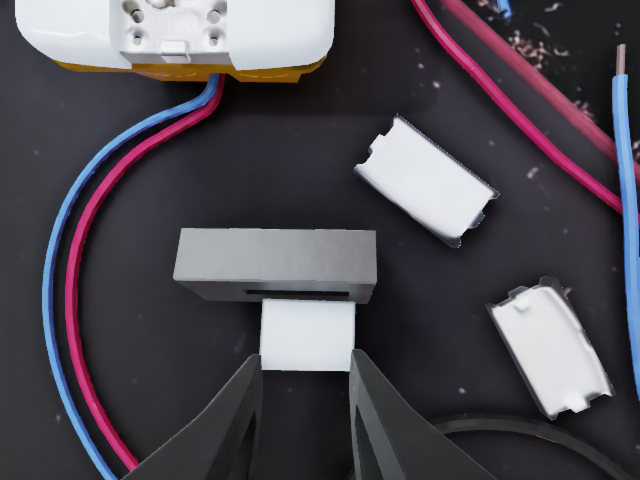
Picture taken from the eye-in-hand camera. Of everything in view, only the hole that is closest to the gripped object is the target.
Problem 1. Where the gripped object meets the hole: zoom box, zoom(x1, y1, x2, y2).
zoom(160, 160, 420, 420)
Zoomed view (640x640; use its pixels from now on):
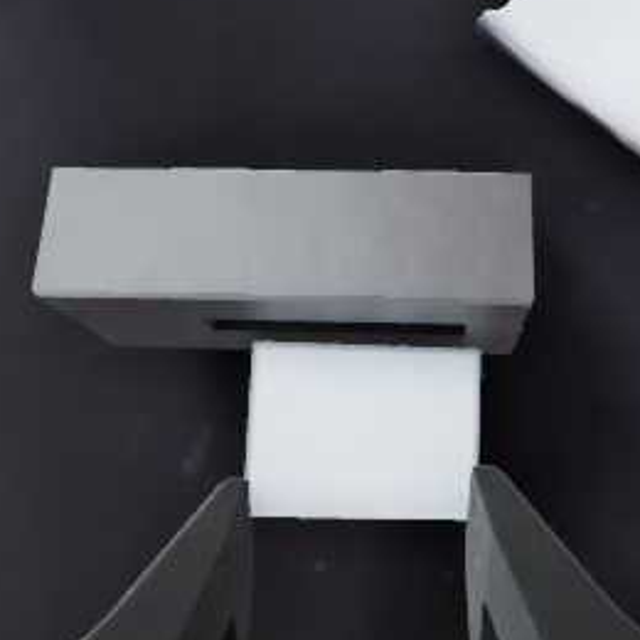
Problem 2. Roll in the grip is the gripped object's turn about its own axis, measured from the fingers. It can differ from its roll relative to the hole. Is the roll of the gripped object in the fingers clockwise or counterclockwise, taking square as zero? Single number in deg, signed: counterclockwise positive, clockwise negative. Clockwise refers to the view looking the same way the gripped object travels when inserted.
-5
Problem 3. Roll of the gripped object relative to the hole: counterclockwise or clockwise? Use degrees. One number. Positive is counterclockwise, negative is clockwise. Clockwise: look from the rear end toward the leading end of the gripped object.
-9
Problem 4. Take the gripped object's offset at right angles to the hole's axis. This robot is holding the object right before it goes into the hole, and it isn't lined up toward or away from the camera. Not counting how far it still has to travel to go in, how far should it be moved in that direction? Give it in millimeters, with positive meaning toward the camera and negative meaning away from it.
+2 mm
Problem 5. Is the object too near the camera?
No
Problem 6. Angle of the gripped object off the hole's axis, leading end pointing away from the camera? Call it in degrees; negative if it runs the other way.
-13
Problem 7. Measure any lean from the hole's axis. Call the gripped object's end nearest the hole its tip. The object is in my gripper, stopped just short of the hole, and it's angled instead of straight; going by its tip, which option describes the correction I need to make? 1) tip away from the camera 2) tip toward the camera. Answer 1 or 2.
1
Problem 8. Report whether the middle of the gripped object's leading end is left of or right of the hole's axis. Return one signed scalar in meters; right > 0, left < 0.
0.004
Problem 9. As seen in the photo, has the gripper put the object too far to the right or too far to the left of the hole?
It has put it too far to the right.
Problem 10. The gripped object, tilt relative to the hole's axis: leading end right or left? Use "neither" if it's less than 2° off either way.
neither
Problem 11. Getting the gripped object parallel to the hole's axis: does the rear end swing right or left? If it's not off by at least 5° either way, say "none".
none
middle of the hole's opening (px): (336,327)
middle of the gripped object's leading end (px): (367,345)
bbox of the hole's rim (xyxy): [202, 318, 467, 335]
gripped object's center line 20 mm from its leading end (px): (360,516)
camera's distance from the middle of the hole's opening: 11.1 cm
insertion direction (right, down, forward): [0.03, -0.93, 0.36]
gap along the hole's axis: 0.002 m
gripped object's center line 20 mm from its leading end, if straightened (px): (360,520)
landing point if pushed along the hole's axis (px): (368,332)
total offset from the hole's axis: 0.004 m
